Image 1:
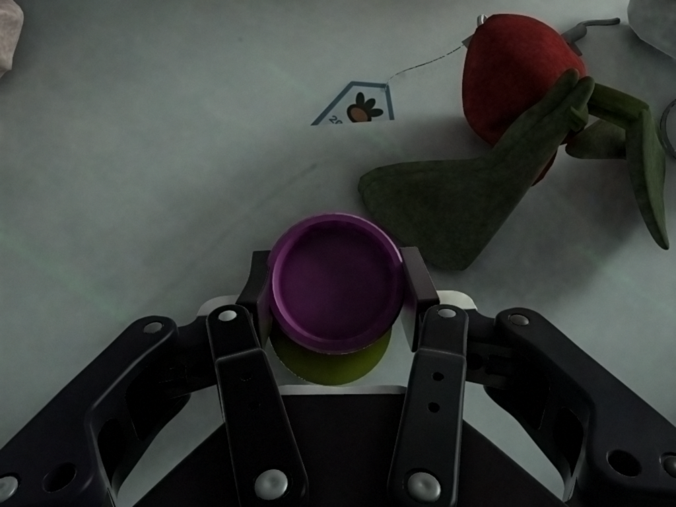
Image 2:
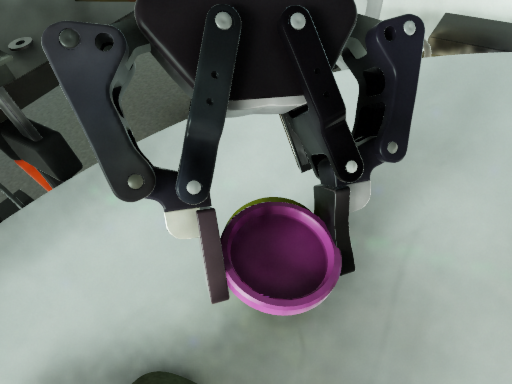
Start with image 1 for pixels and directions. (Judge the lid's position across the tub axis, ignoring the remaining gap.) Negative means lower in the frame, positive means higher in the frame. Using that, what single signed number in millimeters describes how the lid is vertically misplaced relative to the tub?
+12.3 mm
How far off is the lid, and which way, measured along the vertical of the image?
12.3 mm toward the top
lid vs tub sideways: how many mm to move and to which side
0.6 mm, left
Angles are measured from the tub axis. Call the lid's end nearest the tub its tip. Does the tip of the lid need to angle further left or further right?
Further left
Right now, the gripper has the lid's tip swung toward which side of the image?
Right
